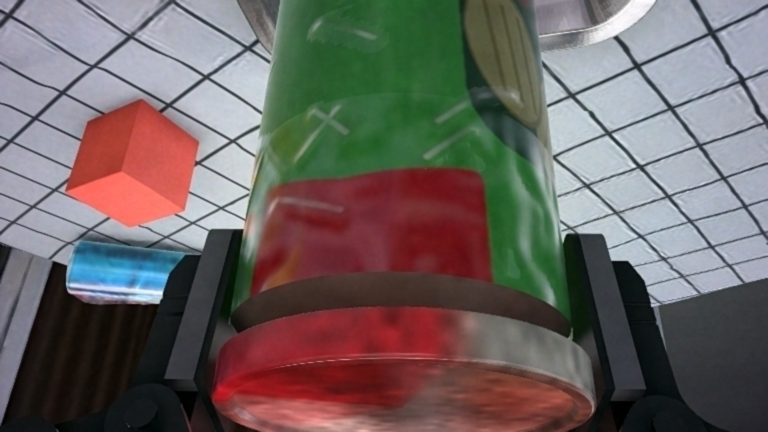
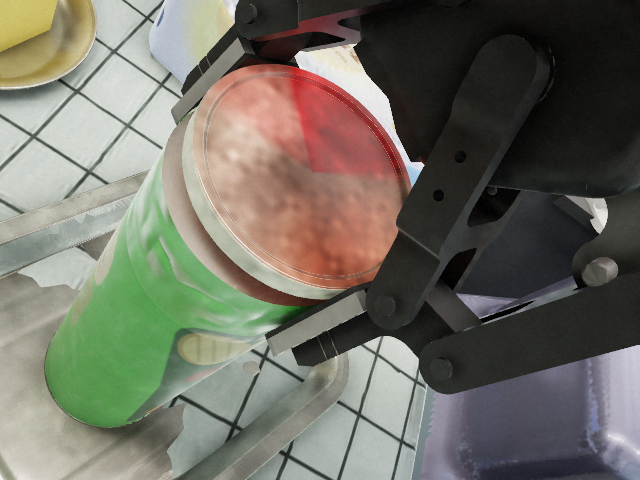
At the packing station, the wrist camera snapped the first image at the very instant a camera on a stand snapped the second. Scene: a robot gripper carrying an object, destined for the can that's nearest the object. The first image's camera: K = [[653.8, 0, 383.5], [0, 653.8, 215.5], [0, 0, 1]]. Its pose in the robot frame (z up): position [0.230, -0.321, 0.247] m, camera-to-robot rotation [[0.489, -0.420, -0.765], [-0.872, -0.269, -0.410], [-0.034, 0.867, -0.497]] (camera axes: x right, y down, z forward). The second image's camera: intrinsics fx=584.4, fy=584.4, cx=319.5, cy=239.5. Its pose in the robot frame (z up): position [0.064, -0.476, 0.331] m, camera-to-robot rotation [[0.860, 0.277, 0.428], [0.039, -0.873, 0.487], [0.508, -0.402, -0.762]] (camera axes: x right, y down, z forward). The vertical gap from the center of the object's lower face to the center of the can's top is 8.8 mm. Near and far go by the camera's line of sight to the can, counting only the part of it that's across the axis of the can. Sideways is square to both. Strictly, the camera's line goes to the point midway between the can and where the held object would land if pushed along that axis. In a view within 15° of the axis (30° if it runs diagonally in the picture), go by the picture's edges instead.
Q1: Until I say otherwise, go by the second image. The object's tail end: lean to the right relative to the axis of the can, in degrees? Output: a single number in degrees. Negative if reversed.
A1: 0
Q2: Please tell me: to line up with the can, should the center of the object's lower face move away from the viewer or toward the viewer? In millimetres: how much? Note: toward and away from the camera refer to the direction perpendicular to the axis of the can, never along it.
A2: toward, 3 mm
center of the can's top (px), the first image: [399, 335]
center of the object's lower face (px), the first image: [402, 374]
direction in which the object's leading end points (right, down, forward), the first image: [0.03, -0.87, 0.50]
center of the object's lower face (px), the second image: [301, 182]
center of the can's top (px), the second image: [276, 196]
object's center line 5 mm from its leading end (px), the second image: [310, 173]
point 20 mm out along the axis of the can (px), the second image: [310, 161]
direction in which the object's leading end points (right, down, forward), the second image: [-0.51, 0.40, 0.76]
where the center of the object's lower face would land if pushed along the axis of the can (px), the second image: [286, 197]
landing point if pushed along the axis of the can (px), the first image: [403, 329]
